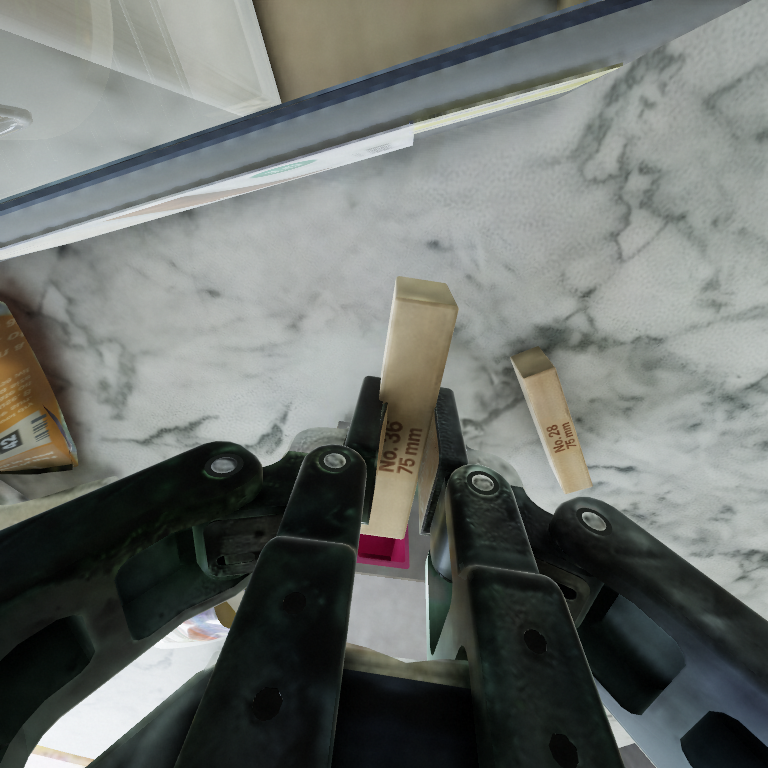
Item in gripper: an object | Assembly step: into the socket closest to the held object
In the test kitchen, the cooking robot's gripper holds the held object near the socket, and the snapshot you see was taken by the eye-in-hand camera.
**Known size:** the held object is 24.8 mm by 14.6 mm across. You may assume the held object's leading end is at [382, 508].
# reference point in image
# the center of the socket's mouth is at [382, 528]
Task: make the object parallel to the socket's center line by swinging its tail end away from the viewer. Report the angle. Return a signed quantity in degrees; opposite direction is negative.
-1

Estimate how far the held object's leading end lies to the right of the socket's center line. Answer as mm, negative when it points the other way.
-1.7

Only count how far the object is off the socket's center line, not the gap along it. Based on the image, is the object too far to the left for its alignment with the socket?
Yes

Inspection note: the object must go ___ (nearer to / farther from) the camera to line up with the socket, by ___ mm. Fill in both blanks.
Farther from, 12.8 mm

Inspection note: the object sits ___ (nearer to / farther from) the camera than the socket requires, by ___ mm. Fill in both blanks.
Nearer to, 12.8 mm
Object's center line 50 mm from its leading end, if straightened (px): [410, 379]

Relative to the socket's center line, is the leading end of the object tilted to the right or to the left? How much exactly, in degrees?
Right, 1°
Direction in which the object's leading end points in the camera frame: [-0.14, 0.88, 0.45]
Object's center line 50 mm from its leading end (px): [407, 377]

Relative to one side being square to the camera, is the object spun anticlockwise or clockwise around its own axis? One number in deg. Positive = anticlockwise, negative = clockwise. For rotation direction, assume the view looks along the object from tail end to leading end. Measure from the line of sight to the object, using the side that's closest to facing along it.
6
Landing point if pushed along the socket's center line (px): [372, 554]
